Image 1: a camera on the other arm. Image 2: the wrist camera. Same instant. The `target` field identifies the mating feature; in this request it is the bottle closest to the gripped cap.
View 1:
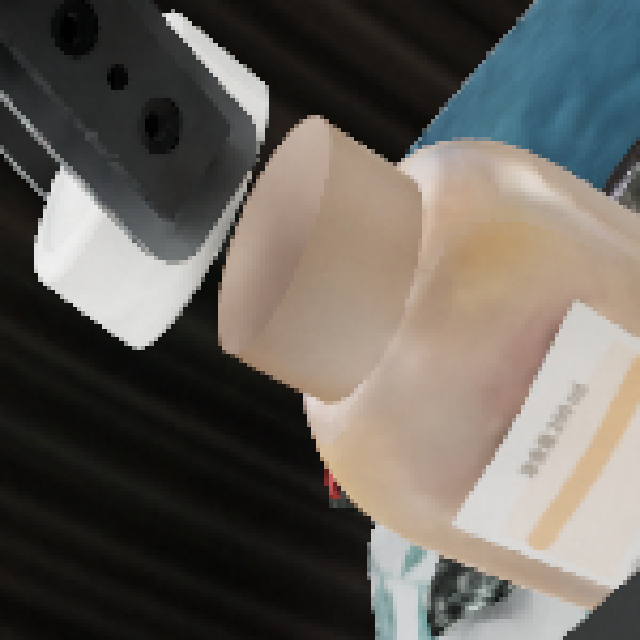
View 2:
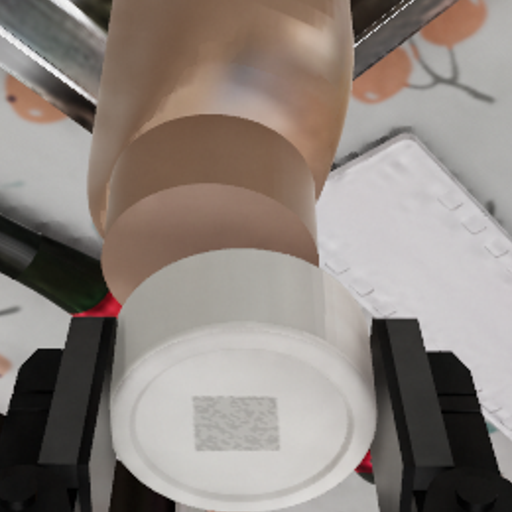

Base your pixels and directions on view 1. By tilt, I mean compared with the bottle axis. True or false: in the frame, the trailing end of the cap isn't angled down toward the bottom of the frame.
True
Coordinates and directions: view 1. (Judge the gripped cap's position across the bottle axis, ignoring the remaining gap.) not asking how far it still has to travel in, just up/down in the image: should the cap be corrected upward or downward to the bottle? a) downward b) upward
b
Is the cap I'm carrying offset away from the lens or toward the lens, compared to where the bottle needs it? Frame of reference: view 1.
It's offset toward the lens.
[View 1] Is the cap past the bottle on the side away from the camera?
No
